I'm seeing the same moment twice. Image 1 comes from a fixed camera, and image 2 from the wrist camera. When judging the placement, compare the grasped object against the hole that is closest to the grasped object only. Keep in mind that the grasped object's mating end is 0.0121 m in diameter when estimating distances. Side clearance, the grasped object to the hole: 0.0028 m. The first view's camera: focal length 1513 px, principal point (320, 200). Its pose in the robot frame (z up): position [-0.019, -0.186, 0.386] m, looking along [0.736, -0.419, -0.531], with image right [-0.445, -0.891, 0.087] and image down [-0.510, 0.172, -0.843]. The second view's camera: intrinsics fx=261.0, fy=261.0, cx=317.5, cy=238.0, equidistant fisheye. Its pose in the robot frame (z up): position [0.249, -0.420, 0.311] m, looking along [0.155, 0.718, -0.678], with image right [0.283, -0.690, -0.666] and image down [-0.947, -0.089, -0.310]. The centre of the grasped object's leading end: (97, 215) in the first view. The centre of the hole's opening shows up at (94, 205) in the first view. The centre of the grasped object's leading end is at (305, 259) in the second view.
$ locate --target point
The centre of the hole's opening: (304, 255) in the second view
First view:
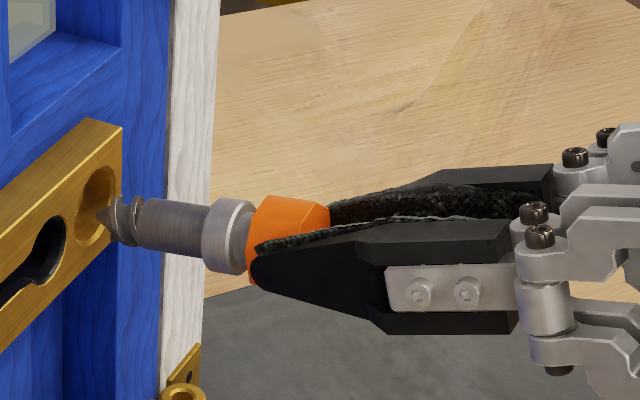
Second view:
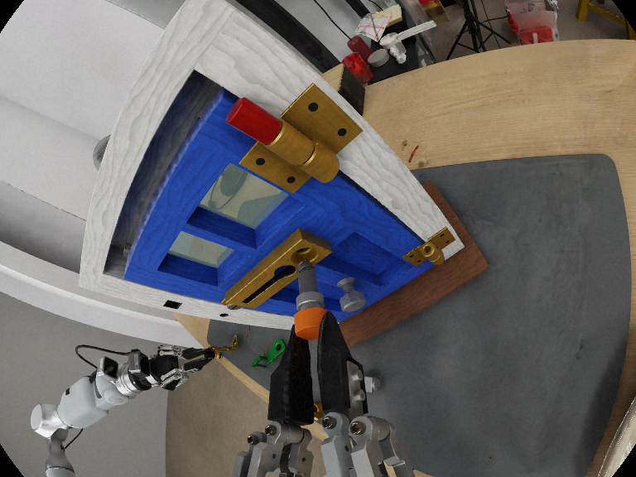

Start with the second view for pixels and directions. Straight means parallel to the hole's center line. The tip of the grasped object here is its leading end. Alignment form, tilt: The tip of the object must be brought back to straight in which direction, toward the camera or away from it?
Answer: The tip must be brought back 7° toward the camera.

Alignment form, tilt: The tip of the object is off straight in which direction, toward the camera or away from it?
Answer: The tip is off straight by 7° away from the camera.

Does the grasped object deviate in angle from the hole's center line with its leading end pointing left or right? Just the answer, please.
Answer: Right

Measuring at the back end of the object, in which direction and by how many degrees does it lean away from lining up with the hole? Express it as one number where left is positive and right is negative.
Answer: +7°

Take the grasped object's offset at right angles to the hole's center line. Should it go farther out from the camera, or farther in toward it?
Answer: Farther in toward the camera, 2 mm.

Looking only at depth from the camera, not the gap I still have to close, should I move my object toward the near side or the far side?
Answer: Toward the near side.
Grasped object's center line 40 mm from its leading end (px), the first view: (251, 239)
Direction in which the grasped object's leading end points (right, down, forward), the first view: [-0.92, -0.13, 0.38]
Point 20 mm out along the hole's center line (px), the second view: (311, 280)
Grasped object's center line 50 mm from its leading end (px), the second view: (312, 325)
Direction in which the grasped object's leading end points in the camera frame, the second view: [-0.12, -0.72, 0.69]
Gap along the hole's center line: 2 mm
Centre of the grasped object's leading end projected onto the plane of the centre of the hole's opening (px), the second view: (304, 257)
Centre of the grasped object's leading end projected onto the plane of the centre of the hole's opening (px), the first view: (91, 213)

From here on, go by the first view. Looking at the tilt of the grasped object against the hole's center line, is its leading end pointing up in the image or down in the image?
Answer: Down

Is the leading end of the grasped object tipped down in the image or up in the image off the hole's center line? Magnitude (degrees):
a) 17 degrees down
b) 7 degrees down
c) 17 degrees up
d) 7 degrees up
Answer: b
